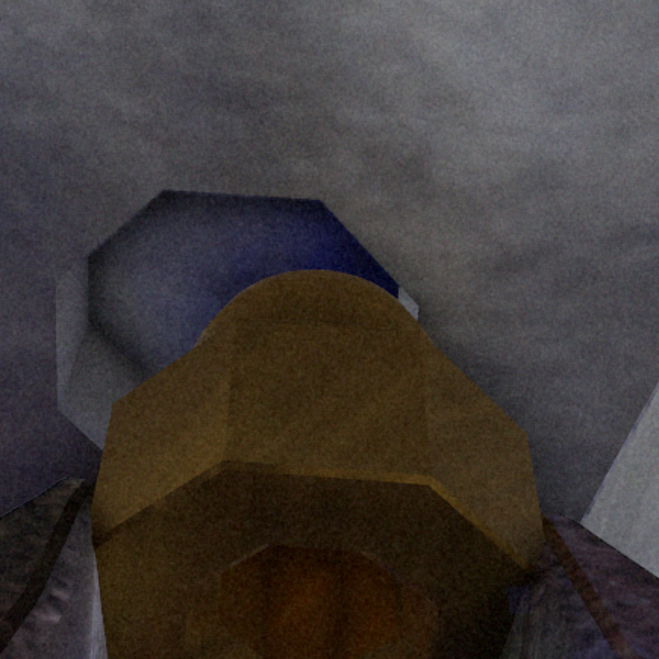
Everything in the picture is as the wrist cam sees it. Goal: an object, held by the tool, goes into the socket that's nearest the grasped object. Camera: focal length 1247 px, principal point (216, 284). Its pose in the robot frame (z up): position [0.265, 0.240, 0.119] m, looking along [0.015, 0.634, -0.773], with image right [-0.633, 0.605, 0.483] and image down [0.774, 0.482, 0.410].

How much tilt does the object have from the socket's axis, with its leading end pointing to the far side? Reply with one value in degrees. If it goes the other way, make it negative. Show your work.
If it were straight, the object would be seen about 29° from end-on
It's seen about 40° from end-on
Its back end leans 40 - 29 = 11° to the far side, so its leading end points to the near side
Final answer: -11
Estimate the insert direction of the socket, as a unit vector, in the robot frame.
[-0.37, 0.40, -0.84]
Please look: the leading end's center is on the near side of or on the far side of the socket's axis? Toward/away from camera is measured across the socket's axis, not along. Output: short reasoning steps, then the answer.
Leading end at (315, 352), socket at (232, 359)
Gap along the axis ≈ 2.4 mm
Pushed straight in, it lands at (315, 334)
Its miss has a component of 30.6 px to the near side
Scale that way ≈ 13.02 px/mm
Offset = 30.6 / 13.02 = 2.4 mm
Final answer: Near side
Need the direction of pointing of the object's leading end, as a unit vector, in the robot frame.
[-0.50, 0.26, -0.82]
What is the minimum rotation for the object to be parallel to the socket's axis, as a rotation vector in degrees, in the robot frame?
[7, -7, -6]
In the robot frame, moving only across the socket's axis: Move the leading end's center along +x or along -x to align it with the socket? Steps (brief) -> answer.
Move right ≈ -5.4 mm, along [-0.58, 0.60, 0.55]
Move to the far side ≈ 2.3 mm, along [0.72, 0.69, 0.01]
x: -5.4 × -0.58 + 2.3 × 0.72 = 4.8 mm
Final answer: +x
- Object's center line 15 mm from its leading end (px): (311, 526)
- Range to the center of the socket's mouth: 8.5 cm
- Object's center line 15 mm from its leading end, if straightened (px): (314, 485)
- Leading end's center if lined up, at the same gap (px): (230, 377)
